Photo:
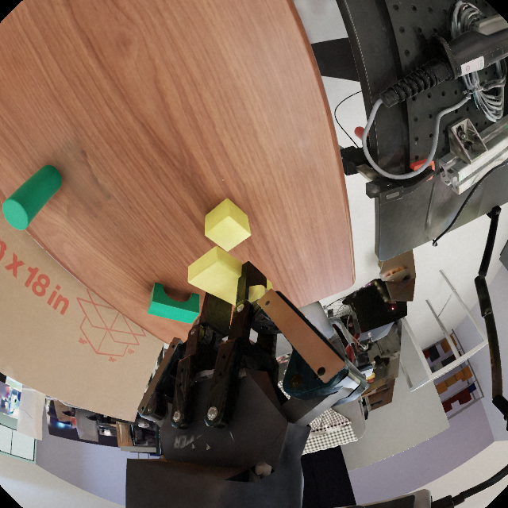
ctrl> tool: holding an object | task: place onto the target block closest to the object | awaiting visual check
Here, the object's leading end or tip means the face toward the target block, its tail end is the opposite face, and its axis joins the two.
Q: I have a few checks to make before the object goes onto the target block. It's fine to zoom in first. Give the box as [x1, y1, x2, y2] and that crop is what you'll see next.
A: [160, 190, 310, 340]
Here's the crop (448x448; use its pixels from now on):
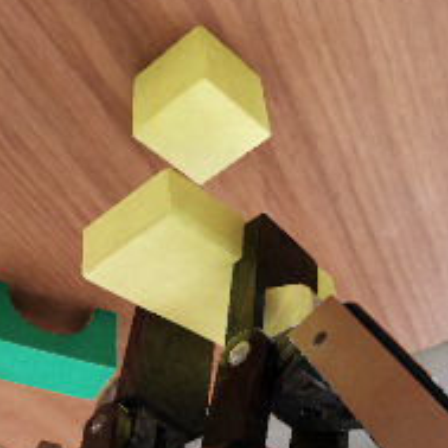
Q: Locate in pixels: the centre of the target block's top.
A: [202, 136]
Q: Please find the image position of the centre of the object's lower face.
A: [214, 253]
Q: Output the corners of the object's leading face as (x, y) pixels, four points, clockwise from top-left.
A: [81, 228], [167, 163], [332, 274], [250, 319]
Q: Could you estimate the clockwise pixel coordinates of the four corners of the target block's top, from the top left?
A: [130, 136], [205, 76], [273, 136], [200, 189]
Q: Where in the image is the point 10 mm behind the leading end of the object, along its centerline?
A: [218, 286]
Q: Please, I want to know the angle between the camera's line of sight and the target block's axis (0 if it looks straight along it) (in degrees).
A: 39
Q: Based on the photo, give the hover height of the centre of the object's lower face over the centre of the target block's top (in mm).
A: 42.5
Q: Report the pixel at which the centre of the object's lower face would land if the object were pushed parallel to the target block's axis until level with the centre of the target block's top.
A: [203, 142]
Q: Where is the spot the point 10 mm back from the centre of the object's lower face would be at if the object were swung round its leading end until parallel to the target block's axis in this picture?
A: [218, 285]
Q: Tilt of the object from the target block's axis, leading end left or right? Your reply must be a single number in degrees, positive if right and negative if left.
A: 0
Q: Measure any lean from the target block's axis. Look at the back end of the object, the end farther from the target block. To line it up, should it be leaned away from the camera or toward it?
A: Toward it
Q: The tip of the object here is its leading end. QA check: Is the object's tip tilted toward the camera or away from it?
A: The tip is tilted 4° toward the camera.
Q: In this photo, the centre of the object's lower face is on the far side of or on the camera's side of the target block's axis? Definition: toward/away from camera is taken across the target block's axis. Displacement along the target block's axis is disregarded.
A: far side
